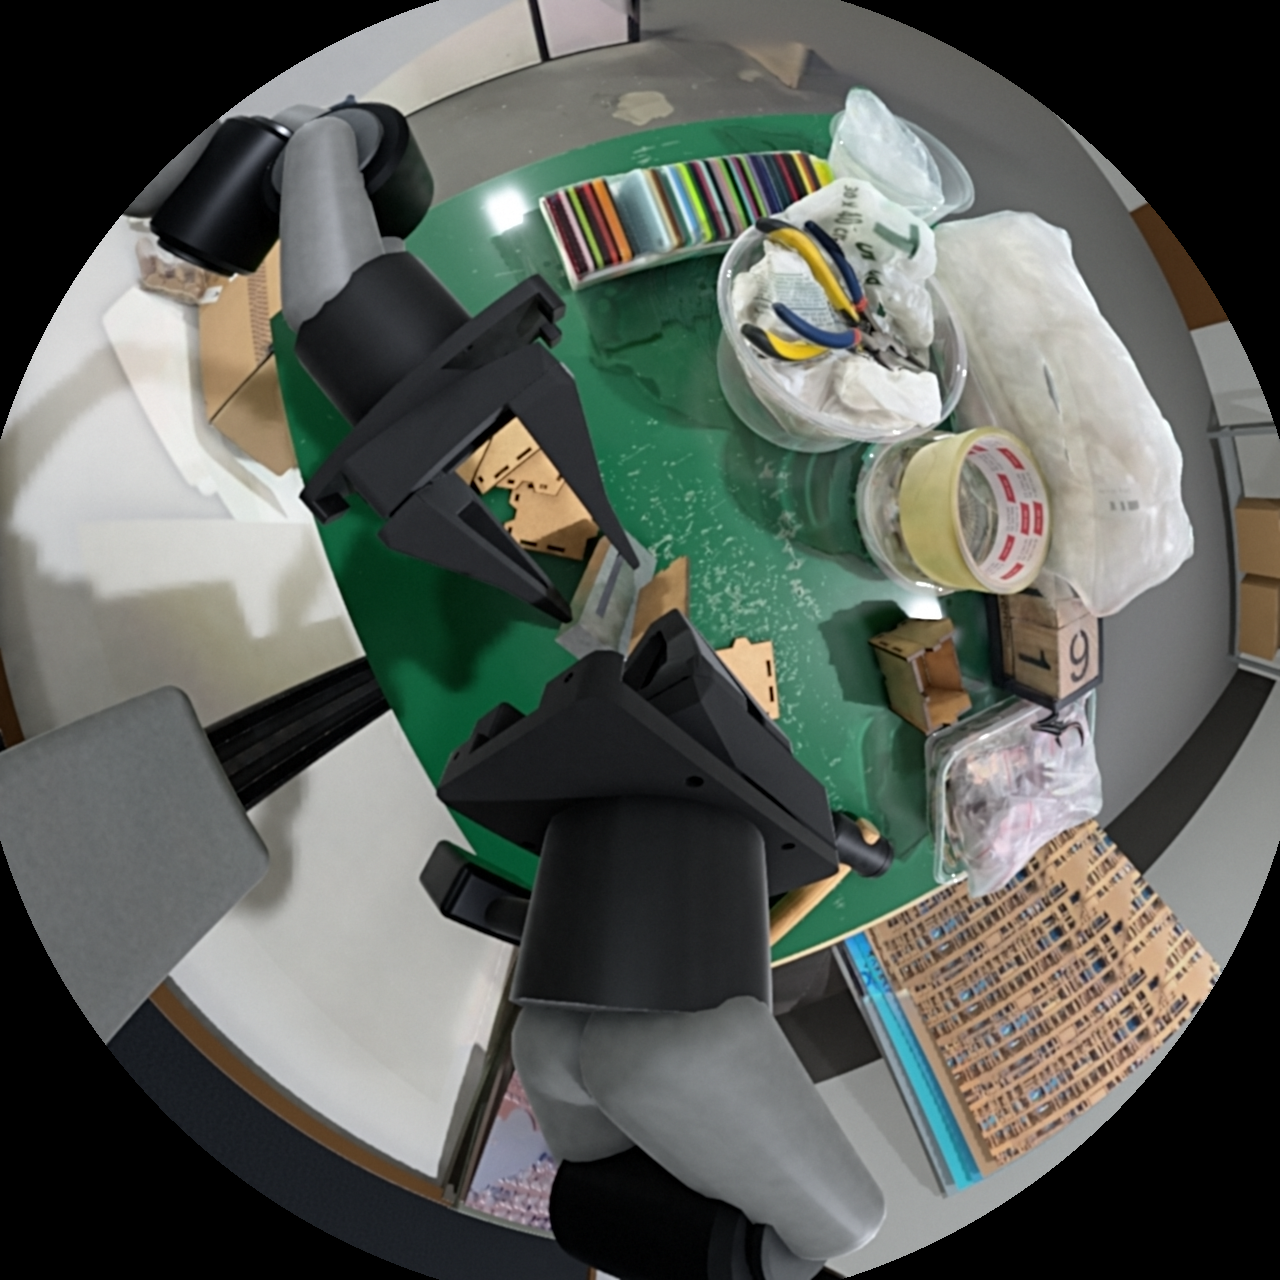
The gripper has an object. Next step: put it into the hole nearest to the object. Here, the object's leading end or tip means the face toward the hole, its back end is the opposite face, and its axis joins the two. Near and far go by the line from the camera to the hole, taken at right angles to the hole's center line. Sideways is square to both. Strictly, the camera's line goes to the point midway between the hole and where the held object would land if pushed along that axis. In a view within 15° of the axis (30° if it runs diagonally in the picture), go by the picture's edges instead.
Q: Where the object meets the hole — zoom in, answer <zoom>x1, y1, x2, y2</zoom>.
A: <zoom>410, 470, 740, 800</zoom>
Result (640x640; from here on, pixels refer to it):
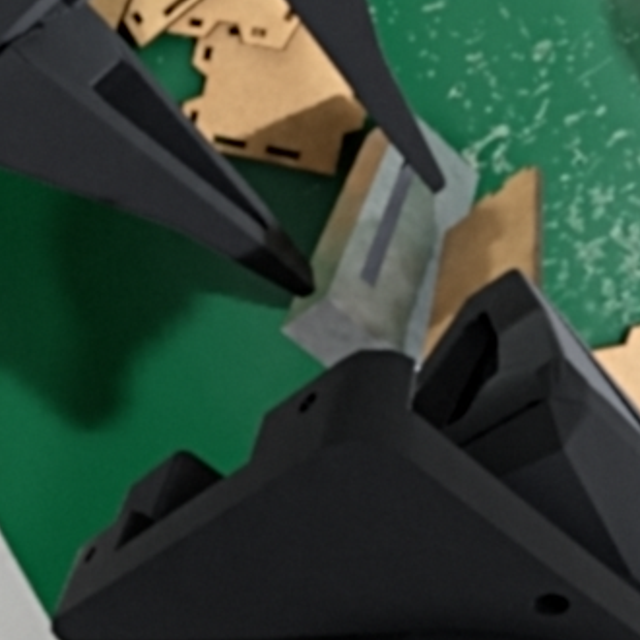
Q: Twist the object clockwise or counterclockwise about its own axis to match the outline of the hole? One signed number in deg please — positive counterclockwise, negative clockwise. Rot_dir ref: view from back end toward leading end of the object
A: -0.4
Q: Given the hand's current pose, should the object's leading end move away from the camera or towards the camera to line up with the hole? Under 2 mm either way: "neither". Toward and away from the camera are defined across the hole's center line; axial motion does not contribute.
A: away
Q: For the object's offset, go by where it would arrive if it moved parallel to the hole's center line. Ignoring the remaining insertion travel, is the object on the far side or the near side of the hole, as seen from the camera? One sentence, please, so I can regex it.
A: It is on the near side.
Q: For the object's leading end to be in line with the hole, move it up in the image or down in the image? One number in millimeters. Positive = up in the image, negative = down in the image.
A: 24.2
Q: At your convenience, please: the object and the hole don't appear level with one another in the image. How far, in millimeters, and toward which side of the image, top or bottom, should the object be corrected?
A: Toward the top, 24.2 mm
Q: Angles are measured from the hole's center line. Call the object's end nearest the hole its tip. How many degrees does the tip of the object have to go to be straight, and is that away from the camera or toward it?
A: 5.5°, away from the camera
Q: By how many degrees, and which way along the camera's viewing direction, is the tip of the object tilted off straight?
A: 5.5° toward the camera
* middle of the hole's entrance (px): (393, 208)
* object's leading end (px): (437, 296)
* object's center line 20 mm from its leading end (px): (501, 253)
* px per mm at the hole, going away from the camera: 2.1
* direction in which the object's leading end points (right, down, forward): [-0.73, 0.48, 0.49]
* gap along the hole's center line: 6.5 mm
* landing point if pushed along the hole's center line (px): (419, 309)
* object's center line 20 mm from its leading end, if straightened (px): (498, 256)
